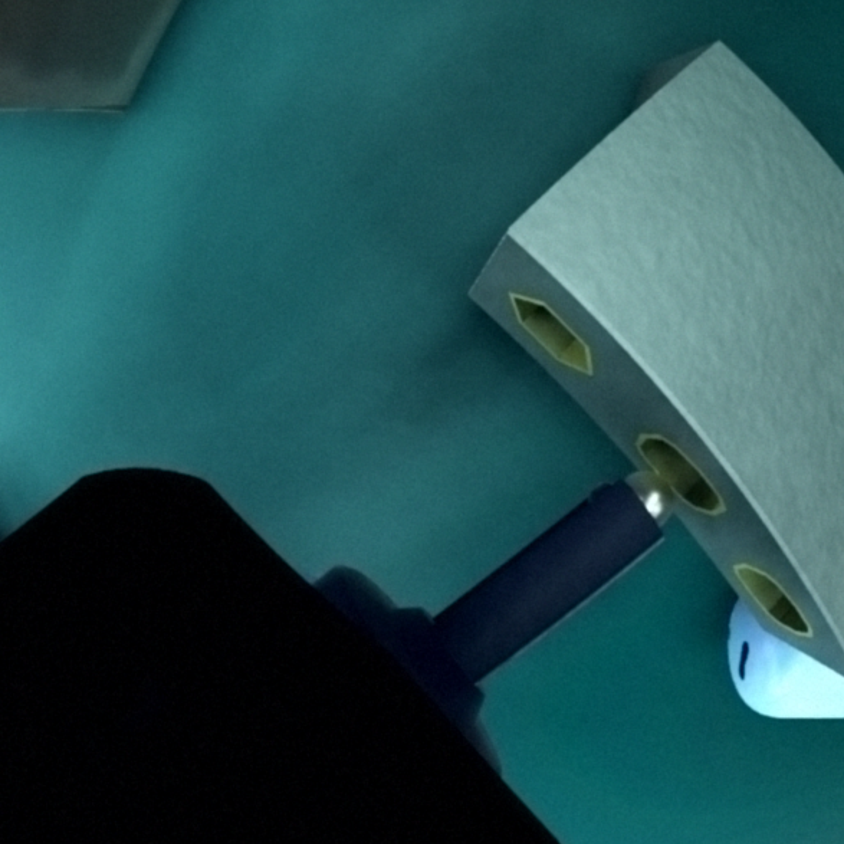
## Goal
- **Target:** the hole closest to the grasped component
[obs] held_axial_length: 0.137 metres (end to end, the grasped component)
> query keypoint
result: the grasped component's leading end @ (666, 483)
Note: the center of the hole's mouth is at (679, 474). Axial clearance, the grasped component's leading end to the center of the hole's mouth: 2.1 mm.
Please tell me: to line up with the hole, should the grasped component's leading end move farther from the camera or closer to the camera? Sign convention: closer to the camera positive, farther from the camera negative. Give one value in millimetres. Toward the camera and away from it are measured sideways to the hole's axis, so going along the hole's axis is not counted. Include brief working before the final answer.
Leading end at (666, 483), hole at (679, 474)
Gap along the axis ≈ 2.1 mm
Pushed straight in, it lands at (676, 471)
Its miss has a component of 0.4 px closer to the camera
Scale that way ≈ 2.21 px/mm
Offset = 0.4 / 2.21 = 0.2 mm
Answer: -0.2
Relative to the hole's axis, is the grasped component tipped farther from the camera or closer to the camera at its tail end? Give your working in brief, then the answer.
If it were straight, the grasped component would be seen about 74° from end-on
It's seen about 71° from end-on
Its tail end leans 74 - 71 = 3° closer to the camera, so its leading end points farther from the camera
Answer: closer
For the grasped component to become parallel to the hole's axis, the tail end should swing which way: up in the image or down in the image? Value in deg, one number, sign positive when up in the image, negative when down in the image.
-8
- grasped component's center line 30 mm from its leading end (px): (484, 627)
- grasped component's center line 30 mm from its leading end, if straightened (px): (505, 650)
